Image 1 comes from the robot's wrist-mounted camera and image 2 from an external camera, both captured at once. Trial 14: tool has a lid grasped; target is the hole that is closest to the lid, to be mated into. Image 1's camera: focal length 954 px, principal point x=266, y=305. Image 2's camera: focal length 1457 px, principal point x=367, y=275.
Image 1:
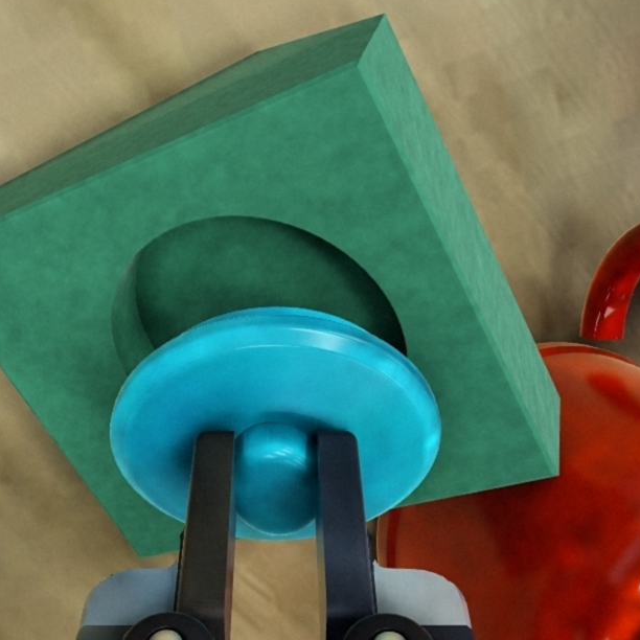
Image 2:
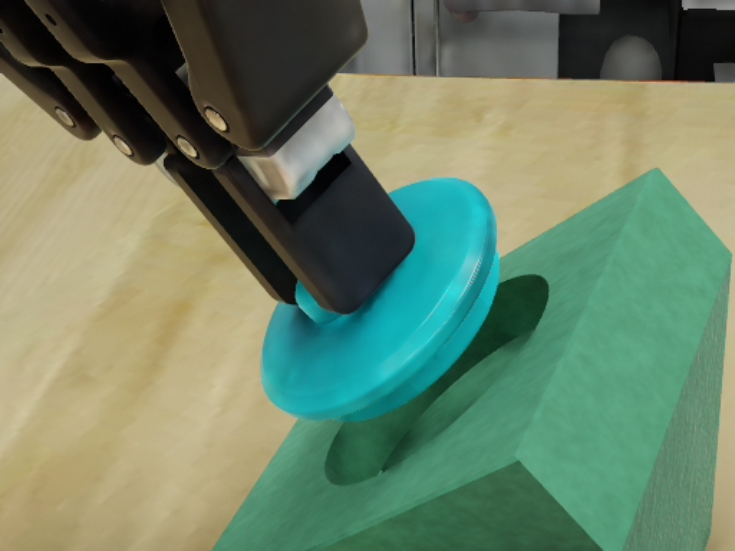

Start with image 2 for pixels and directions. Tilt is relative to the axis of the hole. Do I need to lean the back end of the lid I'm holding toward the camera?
No.
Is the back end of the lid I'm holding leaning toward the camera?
Yes.
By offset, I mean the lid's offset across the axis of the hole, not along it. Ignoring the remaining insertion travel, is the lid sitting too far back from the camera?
No.
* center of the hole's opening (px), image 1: x=254, y=350
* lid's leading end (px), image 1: x=274, y=401
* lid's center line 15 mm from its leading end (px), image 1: x=274, y=467
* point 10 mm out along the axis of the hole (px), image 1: x=239, y=381
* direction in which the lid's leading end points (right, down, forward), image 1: [0.00, -0.67, 0.75]
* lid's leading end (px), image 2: x=402, y=322
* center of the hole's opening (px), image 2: x=433, y=376
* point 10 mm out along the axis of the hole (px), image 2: x=400, y=341
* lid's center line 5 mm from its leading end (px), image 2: x=385, y=306
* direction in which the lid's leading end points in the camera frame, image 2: [0.64, 0.60, 0.48]
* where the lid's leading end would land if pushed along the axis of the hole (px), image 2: x=451, y=374
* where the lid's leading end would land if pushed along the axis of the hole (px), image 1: x=293, y=355
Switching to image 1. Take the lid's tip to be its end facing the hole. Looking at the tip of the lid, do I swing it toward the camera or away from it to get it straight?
Away
